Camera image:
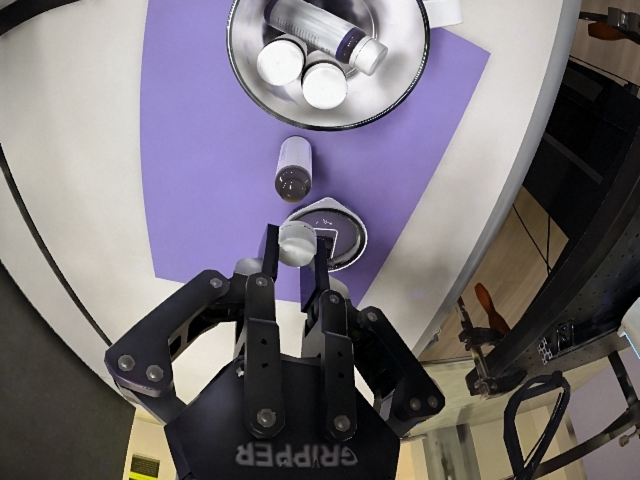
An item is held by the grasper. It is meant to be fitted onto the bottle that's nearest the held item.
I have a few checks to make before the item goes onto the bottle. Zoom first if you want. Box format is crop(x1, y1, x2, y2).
crop(240, 140, 370, 270)
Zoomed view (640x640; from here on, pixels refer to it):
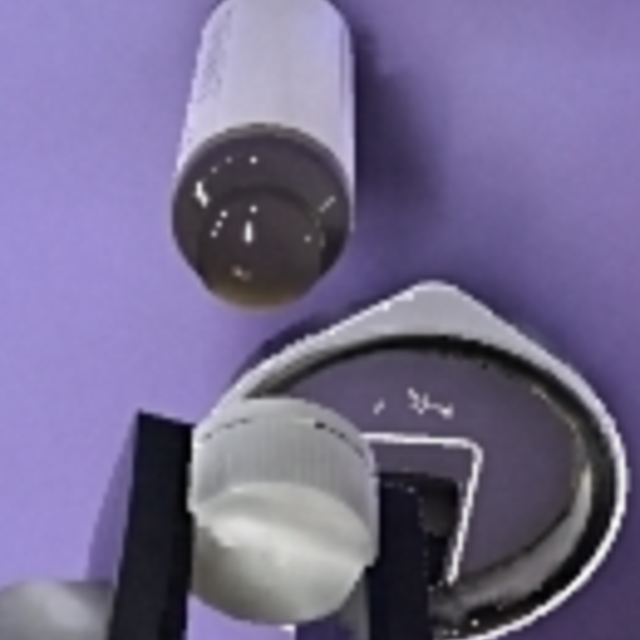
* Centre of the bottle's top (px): (258, 260)
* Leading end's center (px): (276, 471)
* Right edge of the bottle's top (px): (322, 263)
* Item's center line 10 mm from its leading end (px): (274, 535)
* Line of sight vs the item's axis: 42°
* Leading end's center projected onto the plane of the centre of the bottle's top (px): (284, 291)
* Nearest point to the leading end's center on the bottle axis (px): (246, 438)

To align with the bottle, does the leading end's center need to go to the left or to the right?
Left

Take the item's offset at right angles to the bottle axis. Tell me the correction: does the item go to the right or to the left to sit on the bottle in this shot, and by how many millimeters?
To the left, 3 millimeters

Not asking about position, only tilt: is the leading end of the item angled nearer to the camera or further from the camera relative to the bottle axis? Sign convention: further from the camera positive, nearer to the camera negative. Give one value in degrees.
-1

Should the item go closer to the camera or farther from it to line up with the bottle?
Closer

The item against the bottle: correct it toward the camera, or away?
toward the camera
